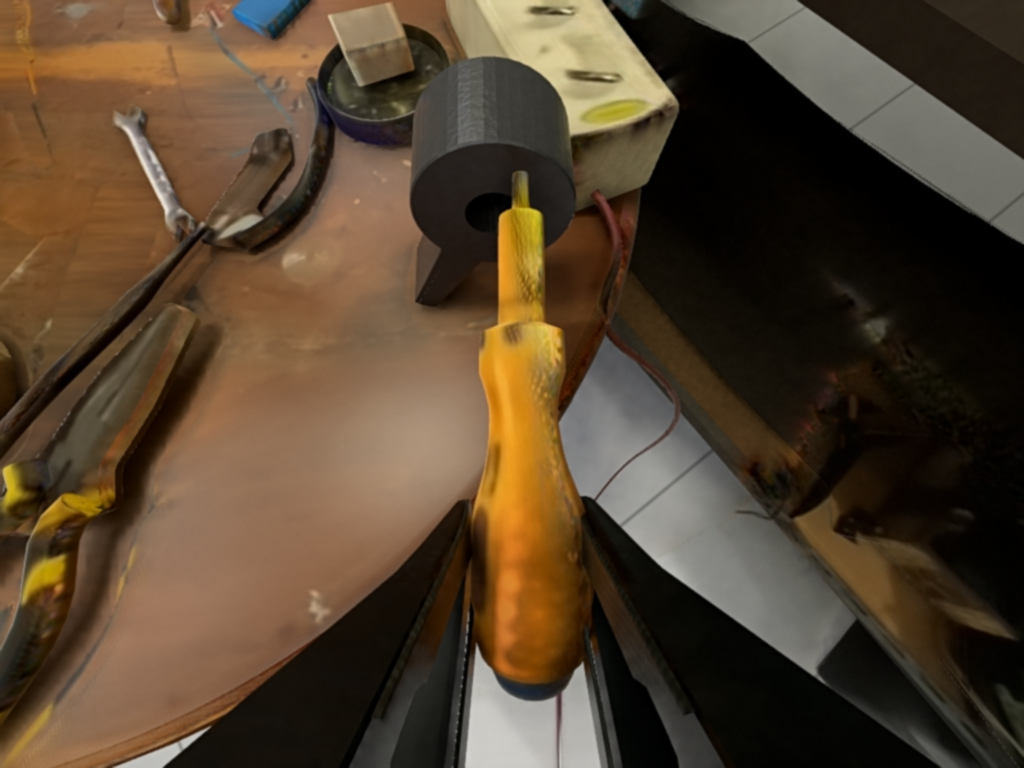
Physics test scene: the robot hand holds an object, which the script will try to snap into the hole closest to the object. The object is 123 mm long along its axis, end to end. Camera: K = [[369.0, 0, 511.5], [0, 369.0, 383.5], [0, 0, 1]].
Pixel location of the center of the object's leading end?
(520, 175)
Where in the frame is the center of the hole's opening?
(494, 215)
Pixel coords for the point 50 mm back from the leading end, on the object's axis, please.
(523, 372)
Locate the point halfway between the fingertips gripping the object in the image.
(521, 520)
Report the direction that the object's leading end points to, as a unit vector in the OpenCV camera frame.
[-0.02, -1.00, 0.03]
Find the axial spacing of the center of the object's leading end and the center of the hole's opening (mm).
4 mm
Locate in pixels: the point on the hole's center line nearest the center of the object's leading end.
(494, 225)
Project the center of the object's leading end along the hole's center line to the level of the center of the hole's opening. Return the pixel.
(519, 164)
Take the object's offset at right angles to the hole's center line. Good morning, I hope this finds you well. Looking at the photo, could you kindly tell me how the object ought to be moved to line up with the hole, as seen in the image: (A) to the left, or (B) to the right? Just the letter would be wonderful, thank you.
A
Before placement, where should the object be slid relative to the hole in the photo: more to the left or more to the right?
It should be slid more to the left.
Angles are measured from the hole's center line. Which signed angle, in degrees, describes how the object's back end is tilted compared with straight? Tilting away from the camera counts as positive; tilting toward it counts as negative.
+14°
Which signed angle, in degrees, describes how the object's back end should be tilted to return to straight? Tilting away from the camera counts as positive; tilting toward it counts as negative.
-14°
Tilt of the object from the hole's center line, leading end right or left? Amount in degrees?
right, 1°
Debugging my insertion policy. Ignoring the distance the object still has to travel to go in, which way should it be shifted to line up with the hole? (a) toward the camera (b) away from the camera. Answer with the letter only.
b
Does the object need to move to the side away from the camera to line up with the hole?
Yes
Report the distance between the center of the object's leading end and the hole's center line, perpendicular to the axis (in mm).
19 mm
